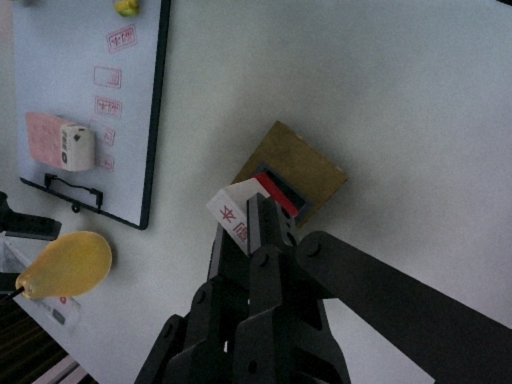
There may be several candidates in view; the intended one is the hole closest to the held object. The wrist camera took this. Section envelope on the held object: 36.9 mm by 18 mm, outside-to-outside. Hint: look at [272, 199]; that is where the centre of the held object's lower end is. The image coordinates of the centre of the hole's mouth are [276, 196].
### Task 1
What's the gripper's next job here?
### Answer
Twist the held object 8° counterclockwise, as seen from its rear end. Then slide it straight in.
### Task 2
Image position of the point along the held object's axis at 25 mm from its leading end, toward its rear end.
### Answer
[261, 206]
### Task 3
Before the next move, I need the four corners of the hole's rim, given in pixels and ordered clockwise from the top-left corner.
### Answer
[265, 166], [307, 203], [288, 224], [247, 189]
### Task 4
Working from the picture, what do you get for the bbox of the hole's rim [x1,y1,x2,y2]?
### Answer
[247, 166, 307, 224]
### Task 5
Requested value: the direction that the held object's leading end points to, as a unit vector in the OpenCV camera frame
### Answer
[0.34, -0.14, 0.93]
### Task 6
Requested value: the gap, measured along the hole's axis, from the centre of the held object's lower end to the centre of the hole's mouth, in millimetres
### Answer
11.5
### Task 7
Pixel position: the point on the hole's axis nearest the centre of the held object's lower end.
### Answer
[272, 199]
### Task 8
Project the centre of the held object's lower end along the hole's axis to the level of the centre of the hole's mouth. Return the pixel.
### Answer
[276, 196]
